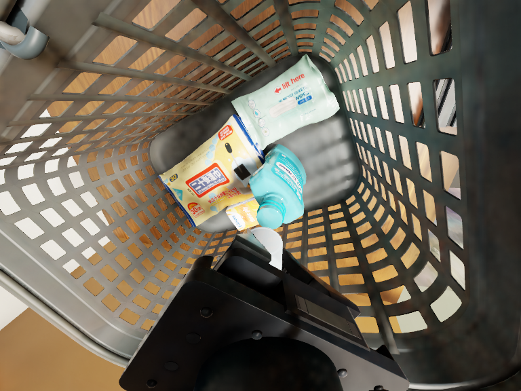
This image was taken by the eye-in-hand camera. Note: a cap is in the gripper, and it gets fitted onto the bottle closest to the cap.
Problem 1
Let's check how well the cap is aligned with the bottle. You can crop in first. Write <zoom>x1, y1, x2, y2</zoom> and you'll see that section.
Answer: <zoom>210, 190, 310, 290</zoom>
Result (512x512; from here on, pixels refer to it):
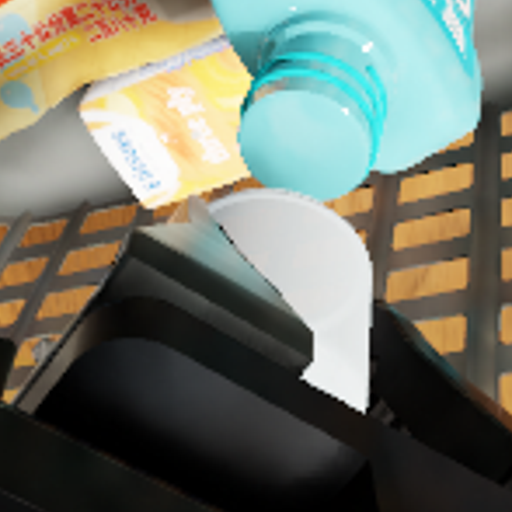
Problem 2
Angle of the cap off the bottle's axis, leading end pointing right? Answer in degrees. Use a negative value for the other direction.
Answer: -8
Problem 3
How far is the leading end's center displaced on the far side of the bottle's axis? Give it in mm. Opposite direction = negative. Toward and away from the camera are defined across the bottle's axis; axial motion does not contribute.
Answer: 5.6
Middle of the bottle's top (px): [301, 150]
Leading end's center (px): [272, 255]
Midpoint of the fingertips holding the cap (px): [263, 277]
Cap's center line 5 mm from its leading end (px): [269, 276]
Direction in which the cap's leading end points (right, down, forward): [0.10, -0.49, 0.86]
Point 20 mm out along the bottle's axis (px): [279, 217]
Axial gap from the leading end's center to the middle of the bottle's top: 23.8 mm
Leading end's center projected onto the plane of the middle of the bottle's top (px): [299, 174]
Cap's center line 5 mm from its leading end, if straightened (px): [266, 275]
